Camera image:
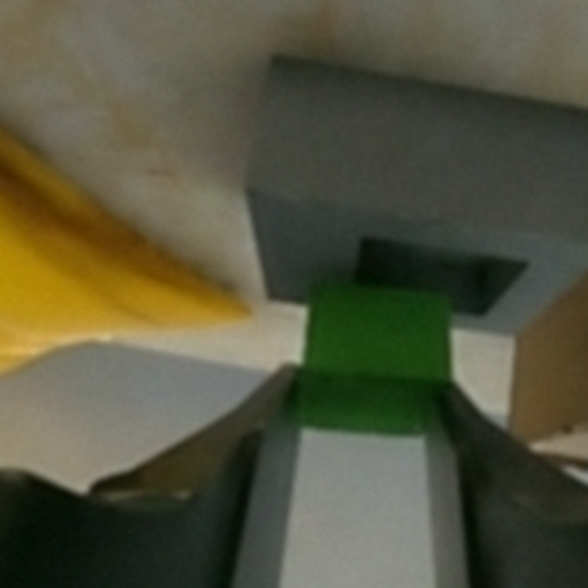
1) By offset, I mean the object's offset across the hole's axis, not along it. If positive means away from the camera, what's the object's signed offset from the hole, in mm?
+16.4 mm

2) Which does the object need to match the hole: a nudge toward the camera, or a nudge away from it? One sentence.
It needs a nudge toward the camera.

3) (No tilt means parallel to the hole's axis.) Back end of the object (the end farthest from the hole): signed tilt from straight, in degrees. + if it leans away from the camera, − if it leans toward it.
-14°

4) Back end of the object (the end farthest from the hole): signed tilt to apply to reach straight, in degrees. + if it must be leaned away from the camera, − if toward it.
14°

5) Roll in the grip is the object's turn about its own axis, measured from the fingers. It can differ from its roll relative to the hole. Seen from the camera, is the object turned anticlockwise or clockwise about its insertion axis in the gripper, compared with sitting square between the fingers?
Clockwise

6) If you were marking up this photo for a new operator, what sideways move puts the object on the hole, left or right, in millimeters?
Right, 12.8 mm

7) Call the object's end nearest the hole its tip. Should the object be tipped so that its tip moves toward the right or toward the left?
Its tip should move toward the right.
